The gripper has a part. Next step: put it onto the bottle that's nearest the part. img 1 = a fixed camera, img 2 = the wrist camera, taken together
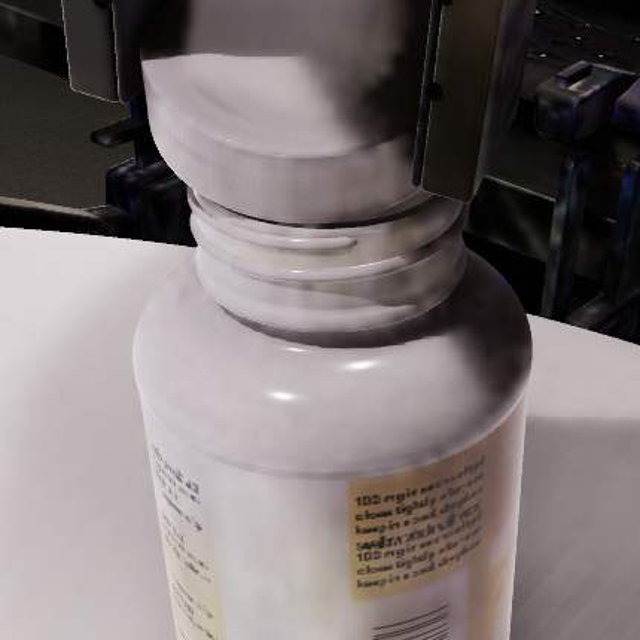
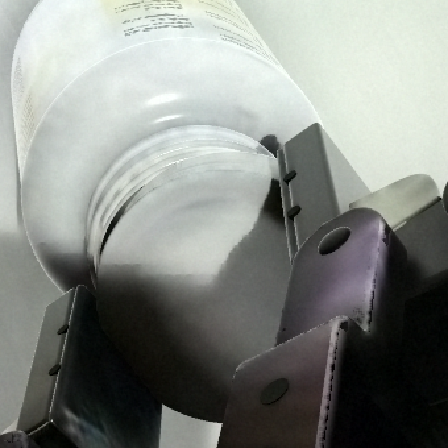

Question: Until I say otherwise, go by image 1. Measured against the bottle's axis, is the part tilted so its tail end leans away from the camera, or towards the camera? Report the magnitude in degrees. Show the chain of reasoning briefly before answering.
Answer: If it were straight, the part would be seen about 67° from end-on
It's seen about 47° from end-on
Its tail end leans 67 - 47 = 20° towards the camera, so its leading end points away from the camera
=> towards, 20°
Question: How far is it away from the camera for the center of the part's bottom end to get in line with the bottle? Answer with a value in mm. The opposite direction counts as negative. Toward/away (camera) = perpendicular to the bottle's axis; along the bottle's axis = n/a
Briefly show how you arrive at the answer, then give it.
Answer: Image 1: leading end at (308, 106), bottle at (329, 165)
Image 2: leading end at (235, 278), bottle at (206, 263)
Let g be the gap along the axis, d the offset away from image 1's camera, and s the offset to the right in image 1
s ≈ -2.3 mm
In image 1 it looks 7.4 mm out along the axis: 0.9 g + 0.43 d = 7.4
In image 2 it looks 3.4 mm across the axis (right is positive): 0.65 d - 0.76 s = 3.4
Solving: g = 7.0 mm, d = 2.5 mm
=> -2.5
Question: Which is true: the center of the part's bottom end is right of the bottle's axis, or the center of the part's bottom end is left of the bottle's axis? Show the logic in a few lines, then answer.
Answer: Leading end at (308, 106), bottle at (329, 165)
Gap along the axis ≈ 7.0 mm
Pushed straight on, it lands at (310, 157)
Its miss has a component of 18.0 px left
Scale that way ≈ 7.72 px/mm
Offset = 18.0 / 7.72 = 2.3 mm
=> left
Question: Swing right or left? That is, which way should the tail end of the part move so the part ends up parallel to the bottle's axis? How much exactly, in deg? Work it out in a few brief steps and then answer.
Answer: Leading end at (308, 106)
10 mm back along its center line: (306, 44)
If it were straight, that would be at (304, 28)
The difference has a component of 0.8 px right
At about 8.27 px/mm, that's 0.8 / 8.27 = 0.1 mm
Its tail end leans asin(0.1 / 10) = 1° that way, so its leading end points left
=> left, 1°
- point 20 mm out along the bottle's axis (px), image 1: (323, 11)
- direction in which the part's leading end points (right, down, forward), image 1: [-0.07, 0.53, 0.84]
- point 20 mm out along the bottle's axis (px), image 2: (230, 326)
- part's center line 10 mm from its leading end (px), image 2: (227, 299)
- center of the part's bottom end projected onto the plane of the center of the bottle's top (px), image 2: (226, 257)
